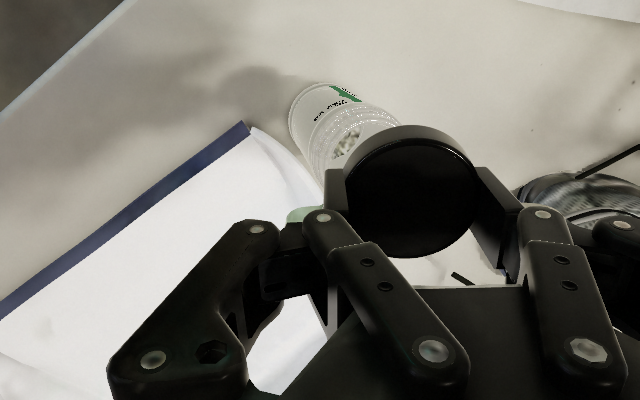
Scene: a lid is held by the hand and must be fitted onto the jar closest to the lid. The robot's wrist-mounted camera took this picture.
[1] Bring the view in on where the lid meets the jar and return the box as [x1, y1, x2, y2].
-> [280, 60, 500, 280]
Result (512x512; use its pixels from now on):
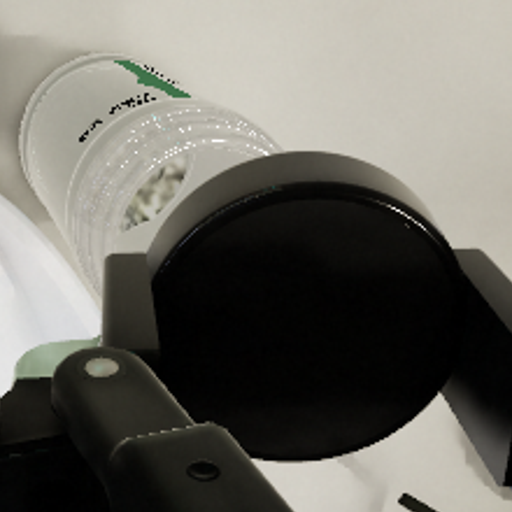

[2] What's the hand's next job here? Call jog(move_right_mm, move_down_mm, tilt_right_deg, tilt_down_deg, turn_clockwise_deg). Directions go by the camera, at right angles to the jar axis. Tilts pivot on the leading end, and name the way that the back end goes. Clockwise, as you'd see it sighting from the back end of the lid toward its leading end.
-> jog(-3.5, 1.2, 13, -8, 0)

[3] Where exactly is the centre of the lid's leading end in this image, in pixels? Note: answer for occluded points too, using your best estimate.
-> [291, 295]

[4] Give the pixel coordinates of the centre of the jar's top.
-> [211, 245]

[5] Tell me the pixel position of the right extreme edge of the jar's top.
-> [317, 239]

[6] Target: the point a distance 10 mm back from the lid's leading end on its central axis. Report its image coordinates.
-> [300, 326]

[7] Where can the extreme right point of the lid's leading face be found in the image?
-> [445, 301]

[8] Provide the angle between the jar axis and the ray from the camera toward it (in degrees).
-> 25°

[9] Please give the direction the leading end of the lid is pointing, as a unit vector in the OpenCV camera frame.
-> [0.03, -0.51, 0.86]

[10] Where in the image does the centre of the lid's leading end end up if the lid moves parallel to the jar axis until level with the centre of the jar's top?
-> [229, 238]
